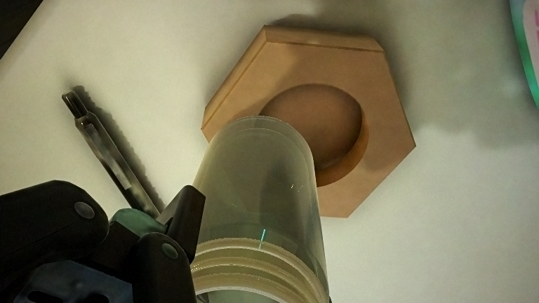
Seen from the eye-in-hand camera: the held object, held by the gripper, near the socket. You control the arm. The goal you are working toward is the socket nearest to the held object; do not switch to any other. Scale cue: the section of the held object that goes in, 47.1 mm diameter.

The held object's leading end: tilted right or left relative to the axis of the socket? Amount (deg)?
3 degrees right

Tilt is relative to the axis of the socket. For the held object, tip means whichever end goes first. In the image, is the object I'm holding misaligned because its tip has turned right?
Yes

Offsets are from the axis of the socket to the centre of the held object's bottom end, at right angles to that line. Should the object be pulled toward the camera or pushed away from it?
pulled

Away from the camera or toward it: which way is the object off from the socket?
away

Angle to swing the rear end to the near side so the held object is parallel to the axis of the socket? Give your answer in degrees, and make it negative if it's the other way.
-6
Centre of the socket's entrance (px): (310, 138)
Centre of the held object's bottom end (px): (259, 165)
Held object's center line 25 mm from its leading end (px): (255, 191)
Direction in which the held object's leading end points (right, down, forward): [0.03, -0.39, 0.92]
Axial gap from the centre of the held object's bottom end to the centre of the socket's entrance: 8.5 mm
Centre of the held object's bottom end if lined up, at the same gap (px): (313, 147)
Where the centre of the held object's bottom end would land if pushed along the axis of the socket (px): (258, 155)
